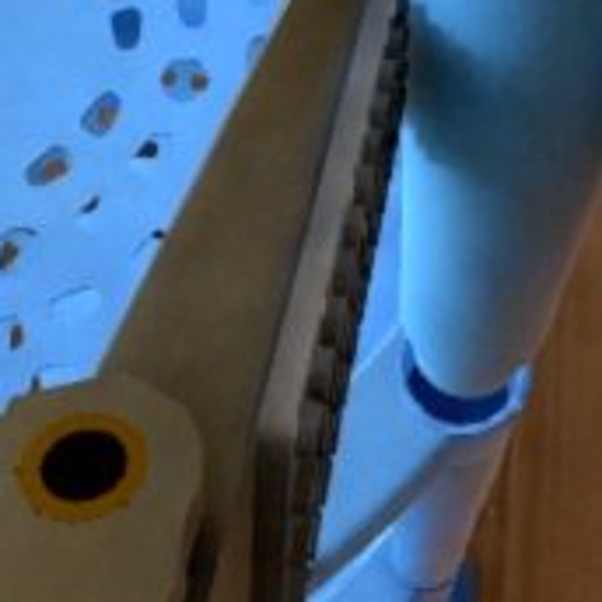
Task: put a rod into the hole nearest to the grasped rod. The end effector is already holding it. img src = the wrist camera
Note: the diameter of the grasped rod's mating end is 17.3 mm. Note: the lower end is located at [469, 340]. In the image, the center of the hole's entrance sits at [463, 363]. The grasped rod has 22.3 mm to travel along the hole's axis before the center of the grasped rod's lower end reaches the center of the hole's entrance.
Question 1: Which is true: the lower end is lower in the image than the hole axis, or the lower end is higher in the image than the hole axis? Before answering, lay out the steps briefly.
Lower end at [469, 340], hole at [463, 363]
Gap along the axis ≈ 22.3 mm
Pushed straight in, it lands at [462, 376]
Its miss has a component of 12.4 px down in the image
Scale that way ≈ 6.22 px/mm
Offset = 12.4 / 6.22 = 2.0 mm
=> lower
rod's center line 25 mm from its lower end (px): [478, 291]
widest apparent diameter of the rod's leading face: 116 px
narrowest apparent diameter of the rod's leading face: 113 px
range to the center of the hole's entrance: 24.4 cm
